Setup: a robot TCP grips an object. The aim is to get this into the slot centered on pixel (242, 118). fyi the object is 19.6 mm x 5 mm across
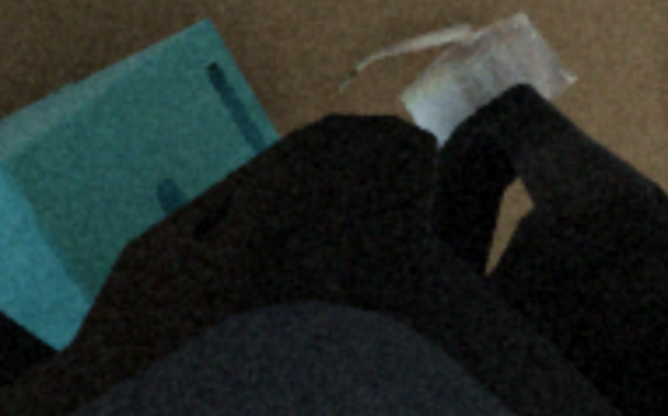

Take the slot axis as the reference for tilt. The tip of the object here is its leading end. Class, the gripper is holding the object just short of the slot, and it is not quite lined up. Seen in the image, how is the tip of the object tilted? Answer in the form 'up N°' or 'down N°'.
down 5°

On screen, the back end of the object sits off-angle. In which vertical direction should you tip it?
Down

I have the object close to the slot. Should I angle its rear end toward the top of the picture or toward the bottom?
Bottom

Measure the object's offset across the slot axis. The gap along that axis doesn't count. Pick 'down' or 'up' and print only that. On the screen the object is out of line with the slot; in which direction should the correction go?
up

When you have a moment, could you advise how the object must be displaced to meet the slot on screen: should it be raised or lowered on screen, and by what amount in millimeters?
Raised, 15.3 mm

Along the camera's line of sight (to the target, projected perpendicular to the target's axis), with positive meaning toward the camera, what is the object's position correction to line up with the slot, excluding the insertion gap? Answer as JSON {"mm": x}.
{"mm": -9.3}

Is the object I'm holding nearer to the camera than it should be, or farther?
It's nearer than it should be.
